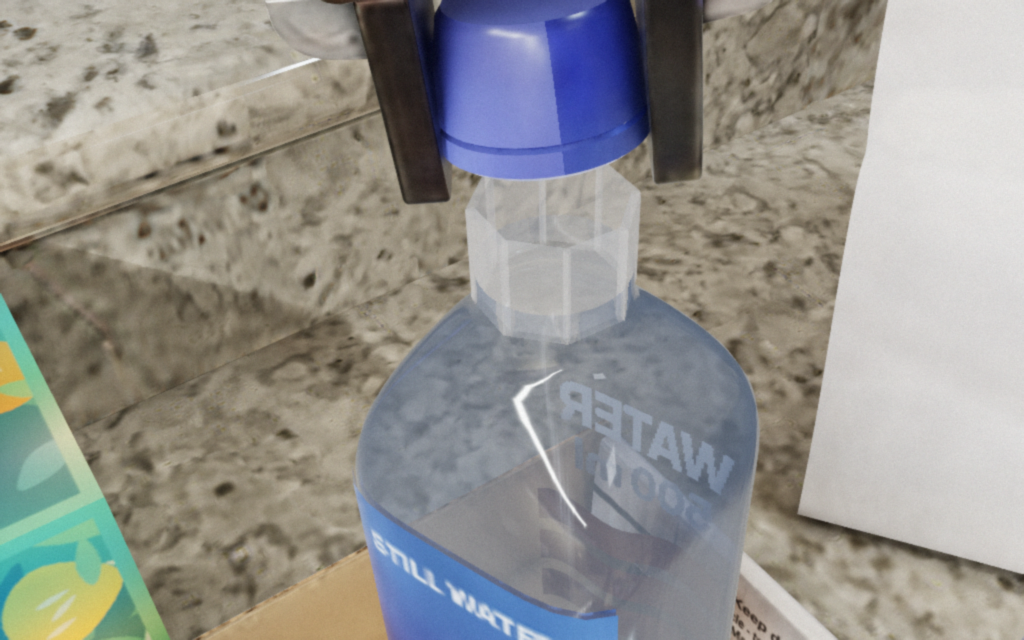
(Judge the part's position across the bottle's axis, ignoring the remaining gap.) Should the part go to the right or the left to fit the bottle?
It should go to the right.
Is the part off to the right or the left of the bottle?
It's off to the left.
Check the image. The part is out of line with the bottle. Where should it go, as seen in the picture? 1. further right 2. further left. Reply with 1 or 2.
1
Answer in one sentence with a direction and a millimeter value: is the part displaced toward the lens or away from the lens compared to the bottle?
It is displaced 7.4 mm away from the lens.
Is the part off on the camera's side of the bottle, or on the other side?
the other side
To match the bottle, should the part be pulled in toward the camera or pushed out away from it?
Pulled in
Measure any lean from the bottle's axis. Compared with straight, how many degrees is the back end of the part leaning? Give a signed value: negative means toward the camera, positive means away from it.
+8°
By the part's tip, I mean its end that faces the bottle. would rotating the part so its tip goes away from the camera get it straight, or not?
yes
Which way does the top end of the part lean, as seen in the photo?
Left
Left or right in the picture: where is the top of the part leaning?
Left
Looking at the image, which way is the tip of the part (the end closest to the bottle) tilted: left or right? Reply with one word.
right
